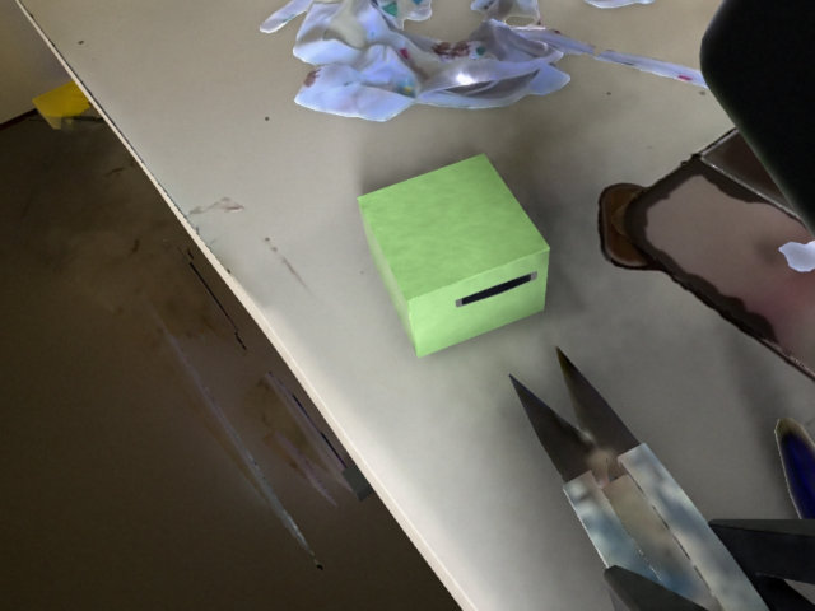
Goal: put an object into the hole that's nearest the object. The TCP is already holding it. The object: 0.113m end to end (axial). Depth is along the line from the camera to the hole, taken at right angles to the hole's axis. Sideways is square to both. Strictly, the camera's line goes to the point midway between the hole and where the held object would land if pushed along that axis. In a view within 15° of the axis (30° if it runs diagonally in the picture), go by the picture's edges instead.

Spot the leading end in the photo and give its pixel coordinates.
(531, 359)

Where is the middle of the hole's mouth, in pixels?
(496, 290)

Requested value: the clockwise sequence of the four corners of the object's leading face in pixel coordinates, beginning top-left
(506, 372), (556, 344), (556, 346), (507, 374)

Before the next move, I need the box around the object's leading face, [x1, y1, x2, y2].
[506, 344, 556, 374]

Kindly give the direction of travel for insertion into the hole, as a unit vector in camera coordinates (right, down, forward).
[-0.35, -0.73, 0.58]

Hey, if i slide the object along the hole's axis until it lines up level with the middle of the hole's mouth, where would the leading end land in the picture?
(496, 300)

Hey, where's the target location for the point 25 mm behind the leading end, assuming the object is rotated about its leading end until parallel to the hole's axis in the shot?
(573, 429)

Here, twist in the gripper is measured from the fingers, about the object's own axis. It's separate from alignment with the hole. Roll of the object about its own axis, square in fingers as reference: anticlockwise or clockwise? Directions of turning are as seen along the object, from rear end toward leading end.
Anticlockwise

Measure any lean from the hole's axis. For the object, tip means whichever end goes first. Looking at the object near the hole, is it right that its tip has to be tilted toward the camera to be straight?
Yes

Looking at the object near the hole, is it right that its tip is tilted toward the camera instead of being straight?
No

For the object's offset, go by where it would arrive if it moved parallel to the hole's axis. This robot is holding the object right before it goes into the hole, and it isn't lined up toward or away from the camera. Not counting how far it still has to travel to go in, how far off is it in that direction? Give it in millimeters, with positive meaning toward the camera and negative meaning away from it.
-5.1 mm

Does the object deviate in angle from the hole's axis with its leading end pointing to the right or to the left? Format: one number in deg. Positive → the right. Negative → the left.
-3

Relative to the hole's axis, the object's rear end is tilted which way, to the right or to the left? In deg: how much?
Right, 3°

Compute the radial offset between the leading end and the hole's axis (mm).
5.3 mm
